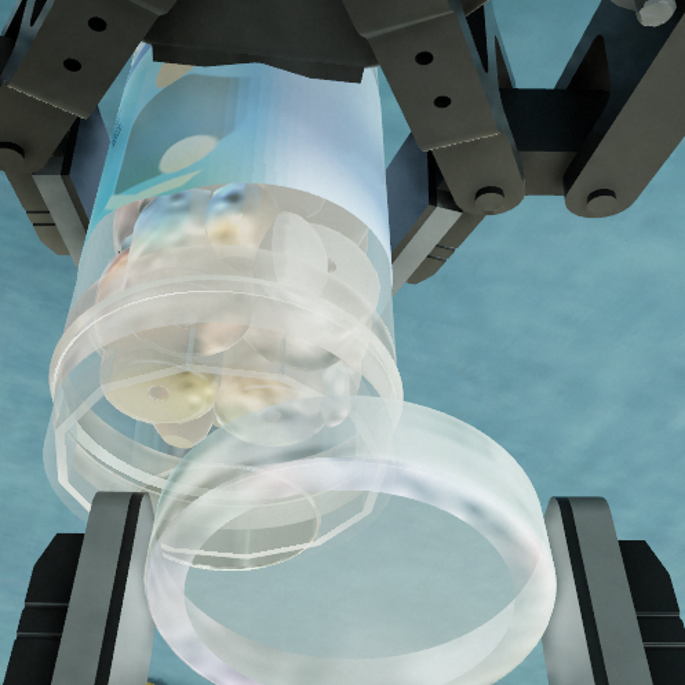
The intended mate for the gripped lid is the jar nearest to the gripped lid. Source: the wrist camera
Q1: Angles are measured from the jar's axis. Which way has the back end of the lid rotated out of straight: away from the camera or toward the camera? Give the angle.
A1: Toward the camera, 10°

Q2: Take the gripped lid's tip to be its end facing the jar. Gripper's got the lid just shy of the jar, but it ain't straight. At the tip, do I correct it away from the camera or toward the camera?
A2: Toward

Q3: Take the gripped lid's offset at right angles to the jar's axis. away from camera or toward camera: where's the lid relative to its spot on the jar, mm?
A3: away from camera, 2.9 mm

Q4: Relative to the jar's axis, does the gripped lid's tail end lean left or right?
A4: Left

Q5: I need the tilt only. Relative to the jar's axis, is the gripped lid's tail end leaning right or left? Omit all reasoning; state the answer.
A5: Left

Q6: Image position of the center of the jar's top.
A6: (215, 475)

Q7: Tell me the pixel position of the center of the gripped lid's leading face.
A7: (347, 543)

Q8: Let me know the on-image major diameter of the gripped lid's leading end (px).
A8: 389 px

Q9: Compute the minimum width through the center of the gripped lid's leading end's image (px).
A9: 262 px

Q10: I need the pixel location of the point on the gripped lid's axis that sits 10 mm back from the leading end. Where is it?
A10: (347, 600)

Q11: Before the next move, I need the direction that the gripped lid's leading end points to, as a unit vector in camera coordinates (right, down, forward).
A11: [0.04, -0.59, 0.81]

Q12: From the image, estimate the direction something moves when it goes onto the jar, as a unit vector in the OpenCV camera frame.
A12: [0.01, -0.72, 0.69]

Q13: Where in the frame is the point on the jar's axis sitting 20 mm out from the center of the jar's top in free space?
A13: (205, 600)

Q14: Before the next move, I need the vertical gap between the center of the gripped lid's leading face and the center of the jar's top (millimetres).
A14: 9.0 mm

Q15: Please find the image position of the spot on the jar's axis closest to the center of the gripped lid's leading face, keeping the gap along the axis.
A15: (211, 529)

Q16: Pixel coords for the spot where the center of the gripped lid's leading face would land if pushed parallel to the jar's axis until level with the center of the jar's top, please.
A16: (346, 490)

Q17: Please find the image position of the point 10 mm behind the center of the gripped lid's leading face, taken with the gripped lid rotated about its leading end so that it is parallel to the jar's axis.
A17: (349, 607)
